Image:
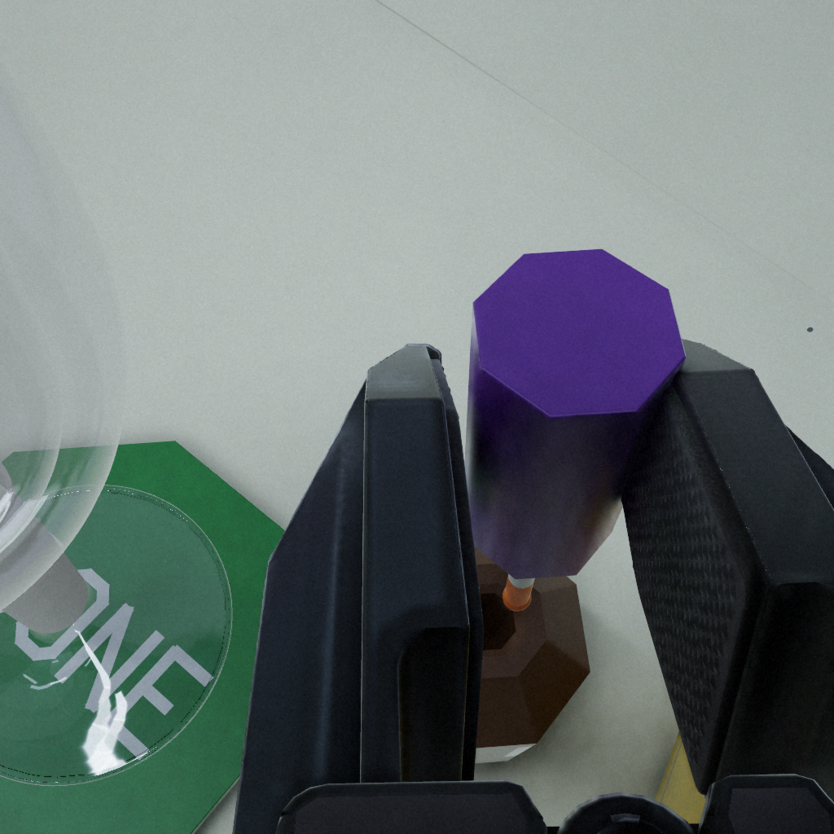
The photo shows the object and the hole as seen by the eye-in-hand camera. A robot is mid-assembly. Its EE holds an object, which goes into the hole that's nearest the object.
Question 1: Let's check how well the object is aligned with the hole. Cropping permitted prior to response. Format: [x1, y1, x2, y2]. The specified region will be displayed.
[400, 520, 620, 740]
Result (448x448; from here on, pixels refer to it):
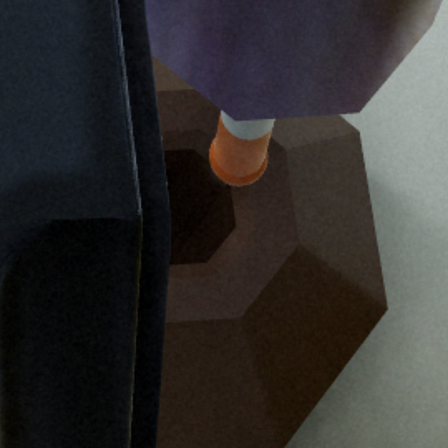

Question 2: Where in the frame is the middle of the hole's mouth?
[178, 202]

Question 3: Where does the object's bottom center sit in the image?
[236, 165]

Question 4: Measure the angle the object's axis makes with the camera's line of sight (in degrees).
19 degrees

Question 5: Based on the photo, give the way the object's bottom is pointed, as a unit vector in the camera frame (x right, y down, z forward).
[0.02, 0.50, 0.87]

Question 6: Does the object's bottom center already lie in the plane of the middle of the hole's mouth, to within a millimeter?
no

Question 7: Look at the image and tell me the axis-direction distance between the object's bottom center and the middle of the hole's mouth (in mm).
28.9 mm

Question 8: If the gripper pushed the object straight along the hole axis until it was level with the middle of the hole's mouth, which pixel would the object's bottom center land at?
[180, 245]

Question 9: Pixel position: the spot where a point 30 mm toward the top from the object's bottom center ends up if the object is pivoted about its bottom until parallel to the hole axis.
[319, 46]

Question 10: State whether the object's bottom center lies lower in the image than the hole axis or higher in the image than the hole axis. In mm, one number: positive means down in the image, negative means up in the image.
+4.0

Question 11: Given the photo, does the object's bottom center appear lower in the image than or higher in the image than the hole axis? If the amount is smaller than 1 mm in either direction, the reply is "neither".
lower

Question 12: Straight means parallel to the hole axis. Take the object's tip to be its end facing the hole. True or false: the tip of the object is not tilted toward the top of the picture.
True

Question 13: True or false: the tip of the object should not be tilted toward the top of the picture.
False

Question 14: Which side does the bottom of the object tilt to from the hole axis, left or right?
right

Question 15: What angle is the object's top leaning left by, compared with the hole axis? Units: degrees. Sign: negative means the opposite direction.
+6
